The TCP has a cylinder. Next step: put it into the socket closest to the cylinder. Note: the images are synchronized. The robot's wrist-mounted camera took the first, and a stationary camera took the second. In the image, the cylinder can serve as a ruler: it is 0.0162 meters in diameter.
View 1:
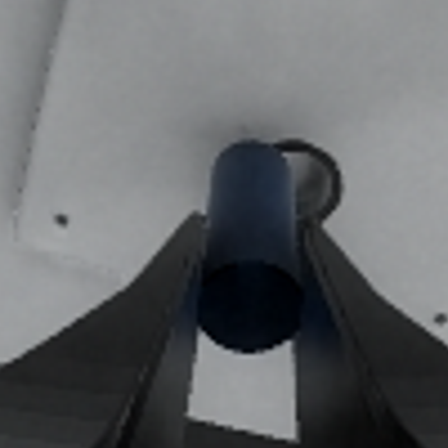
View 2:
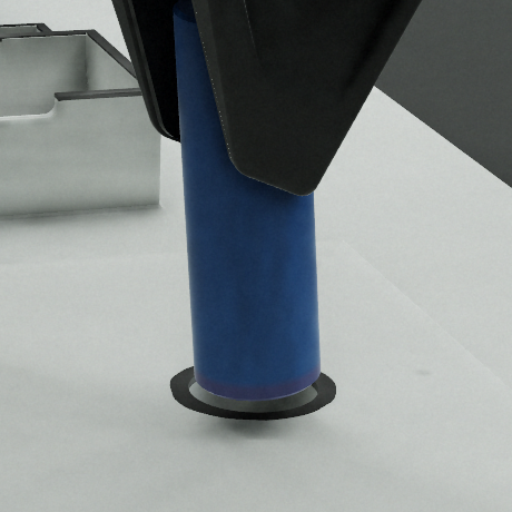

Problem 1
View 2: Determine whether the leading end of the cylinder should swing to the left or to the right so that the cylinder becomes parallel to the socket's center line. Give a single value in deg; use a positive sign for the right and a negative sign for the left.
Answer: -4
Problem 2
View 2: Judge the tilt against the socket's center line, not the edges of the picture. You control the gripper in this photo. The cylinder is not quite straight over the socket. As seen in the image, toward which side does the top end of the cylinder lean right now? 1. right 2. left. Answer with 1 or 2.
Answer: 2
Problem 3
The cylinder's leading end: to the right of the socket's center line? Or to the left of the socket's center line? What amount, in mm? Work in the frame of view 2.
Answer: 0.5 mm right
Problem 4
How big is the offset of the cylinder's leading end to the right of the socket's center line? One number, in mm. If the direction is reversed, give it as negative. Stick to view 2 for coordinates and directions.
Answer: 0.5
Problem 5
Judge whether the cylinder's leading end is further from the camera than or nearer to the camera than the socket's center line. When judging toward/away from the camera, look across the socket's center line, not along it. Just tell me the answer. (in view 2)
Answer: Nearer
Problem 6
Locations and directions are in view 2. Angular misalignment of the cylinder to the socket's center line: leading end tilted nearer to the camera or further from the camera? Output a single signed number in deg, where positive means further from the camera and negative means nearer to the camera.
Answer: 3
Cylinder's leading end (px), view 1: (251, 177)
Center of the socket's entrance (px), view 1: (291, 188)
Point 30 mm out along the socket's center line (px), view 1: (297, 269)
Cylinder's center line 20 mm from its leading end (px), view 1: (250, 220)
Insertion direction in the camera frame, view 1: [0.06, -0.34, 0.94]
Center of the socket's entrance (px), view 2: (253, 388)
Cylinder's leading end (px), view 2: (257, 375)
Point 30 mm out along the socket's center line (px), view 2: (260, 171)
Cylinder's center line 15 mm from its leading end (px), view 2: (252, 267)
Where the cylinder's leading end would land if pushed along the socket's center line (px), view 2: (256, 417)
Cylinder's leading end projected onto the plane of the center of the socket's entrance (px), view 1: (251, 163)
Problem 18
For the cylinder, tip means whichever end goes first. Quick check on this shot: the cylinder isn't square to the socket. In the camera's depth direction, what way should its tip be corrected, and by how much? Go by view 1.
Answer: Toward the camera, 5°
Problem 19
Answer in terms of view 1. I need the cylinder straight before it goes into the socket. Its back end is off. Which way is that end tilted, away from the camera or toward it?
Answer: Toward the camera.
